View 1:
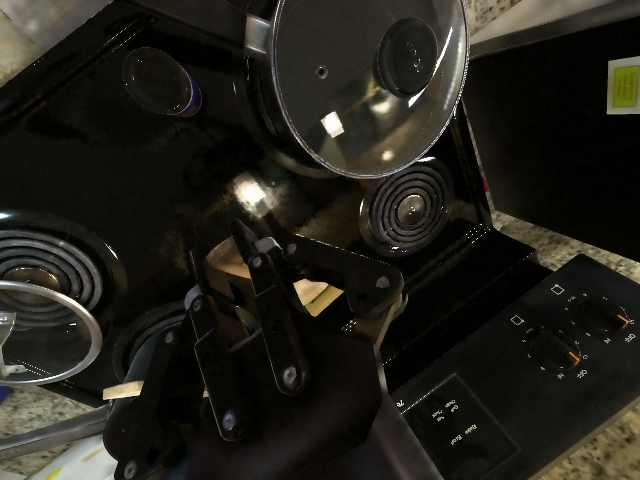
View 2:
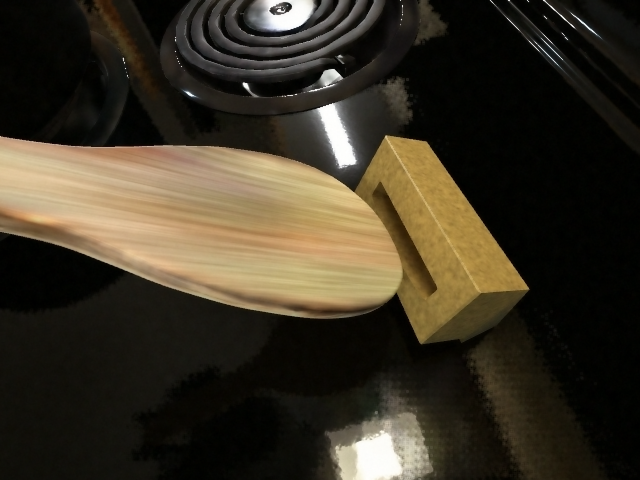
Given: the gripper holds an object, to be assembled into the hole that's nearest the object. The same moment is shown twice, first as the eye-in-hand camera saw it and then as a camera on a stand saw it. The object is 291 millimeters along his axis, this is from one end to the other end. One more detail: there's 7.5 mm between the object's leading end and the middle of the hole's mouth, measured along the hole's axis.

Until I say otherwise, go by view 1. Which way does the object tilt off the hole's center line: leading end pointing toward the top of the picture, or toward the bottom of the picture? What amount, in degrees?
up, 9 degrees
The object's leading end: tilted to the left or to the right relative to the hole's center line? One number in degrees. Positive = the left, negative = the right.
7
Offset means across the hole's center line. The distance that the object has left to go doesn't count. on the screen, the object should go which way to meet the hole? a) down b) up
b
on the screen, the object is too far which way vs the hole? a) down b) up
a
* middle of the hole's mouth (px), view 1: (320,291)
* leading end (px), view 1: (317,293)
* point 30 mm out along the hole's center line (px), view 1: (314,287)
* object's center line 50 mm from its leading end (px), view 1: (310,290)
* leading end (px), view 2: (390,245)
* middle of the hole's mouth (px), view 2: (398,238)
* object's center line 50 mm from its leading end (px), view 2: (263,222)
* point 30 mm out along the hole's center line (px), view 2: (327,237)
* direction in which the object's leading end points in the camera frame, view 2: [0.82, 0.14, 0.56]
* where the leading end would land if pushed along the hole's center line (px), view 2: (407,245)
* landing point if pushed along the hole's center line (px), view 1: (319,294)
